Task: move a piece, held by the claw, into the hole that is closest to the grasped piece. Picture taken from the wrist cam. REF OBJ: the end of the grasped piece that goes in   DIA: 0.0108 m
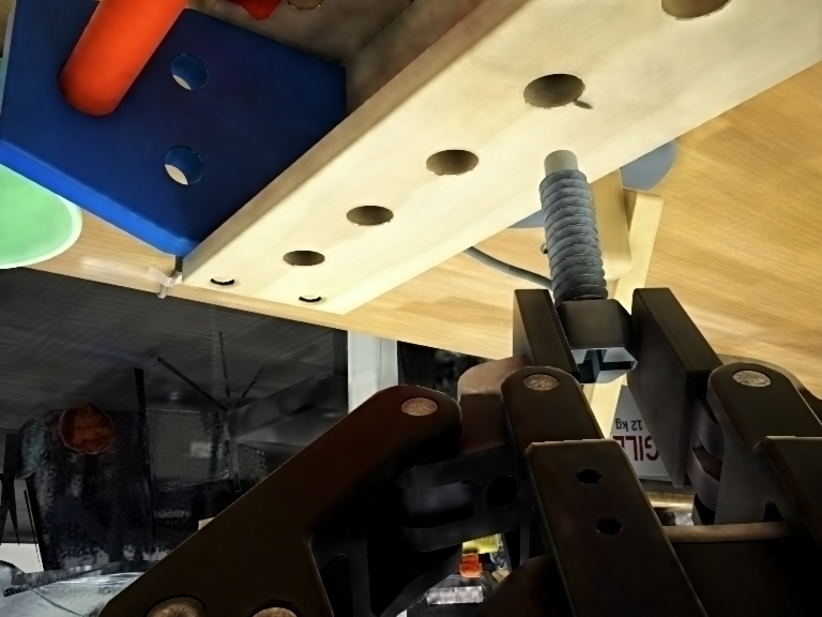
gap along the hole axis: 21 mm
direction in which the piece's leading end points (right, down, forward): [-0.03, -0.87, 0.49]
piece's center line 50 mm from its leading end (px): [590, 361]
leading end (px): [559, 159]
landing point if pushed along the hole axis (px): [551, 78]
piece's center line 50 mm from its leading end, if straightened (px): [582, 375]
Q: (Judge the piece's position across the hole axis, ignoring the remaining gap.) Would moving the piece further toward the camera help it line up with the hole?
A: No
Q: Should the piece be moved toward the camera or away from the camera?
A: away from the camera
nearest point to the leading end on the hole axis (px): [562, 170]
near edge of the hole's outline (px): [551, 74]
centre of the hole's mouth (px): [553, 92]
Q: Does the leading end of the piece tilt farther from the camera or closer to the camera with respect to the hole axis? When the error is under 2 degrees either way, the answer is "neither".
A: farther
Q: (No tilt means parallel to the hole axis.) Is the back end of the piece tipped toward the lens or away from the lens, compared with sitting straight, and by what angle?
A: Toward the lens, 10°
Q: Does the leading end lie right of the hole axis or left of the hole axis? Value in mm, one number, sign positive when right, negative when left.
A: 0
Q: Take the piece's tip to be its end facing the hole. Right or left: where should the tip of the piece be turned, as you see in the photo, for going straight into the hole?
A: right
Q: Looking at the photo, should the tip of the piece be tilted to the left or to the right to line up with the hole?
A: To the right.
